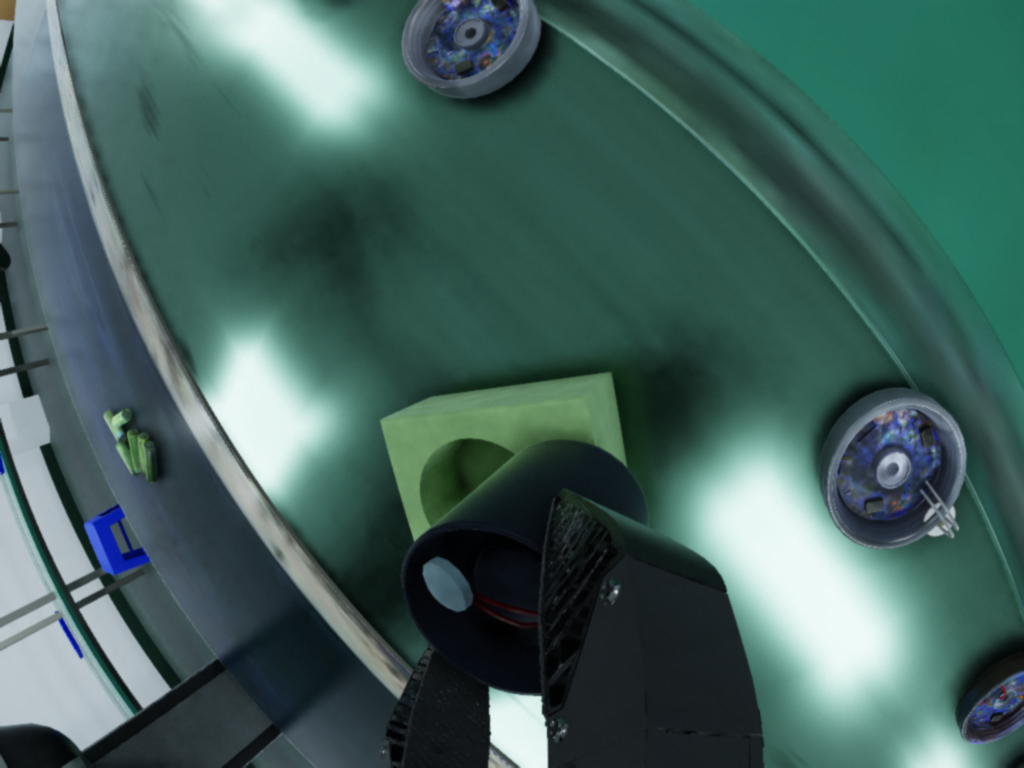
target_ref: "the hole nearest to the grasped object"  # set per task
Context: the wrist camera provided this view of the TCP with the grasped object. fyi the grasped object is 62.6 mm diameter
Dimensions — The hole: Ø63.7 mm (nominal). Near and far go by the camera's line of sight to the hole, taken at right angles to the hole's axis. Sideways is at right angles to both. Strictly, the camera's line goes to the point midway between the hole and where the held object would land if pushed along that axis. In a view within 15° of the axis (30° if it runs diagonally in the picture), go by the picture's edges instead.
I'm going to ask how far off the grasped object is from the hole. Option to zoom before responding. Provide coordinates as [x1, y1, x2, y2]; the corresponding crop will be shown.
[320, 238, 850, 768]
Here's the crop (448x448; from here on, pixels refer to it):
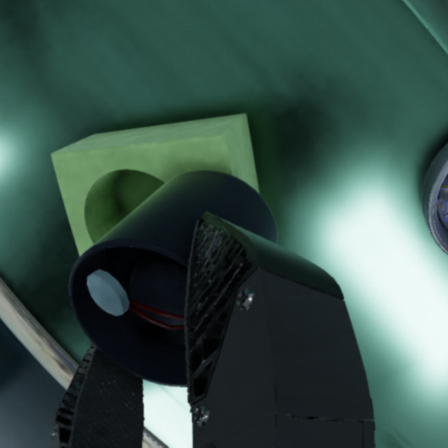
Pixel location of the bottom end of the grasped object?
(212, 231)
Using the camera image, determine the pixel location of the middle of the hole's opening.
(136, 228)
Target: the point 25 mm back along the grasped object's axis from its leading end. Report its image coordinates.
(193, 258)
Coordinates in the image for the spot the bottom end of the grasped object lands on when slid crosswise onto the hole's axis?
(134, 230)
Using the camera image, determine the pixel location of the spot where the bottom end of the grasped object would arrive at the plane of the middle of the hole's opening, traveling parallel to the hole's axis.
(213, 228)
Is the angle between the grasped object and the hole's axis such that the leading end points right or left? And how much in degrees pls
0°
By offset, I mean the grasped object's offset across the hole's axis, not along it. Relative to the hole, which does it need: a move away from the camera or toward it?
away
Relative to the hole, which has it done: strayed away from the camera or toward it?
toward
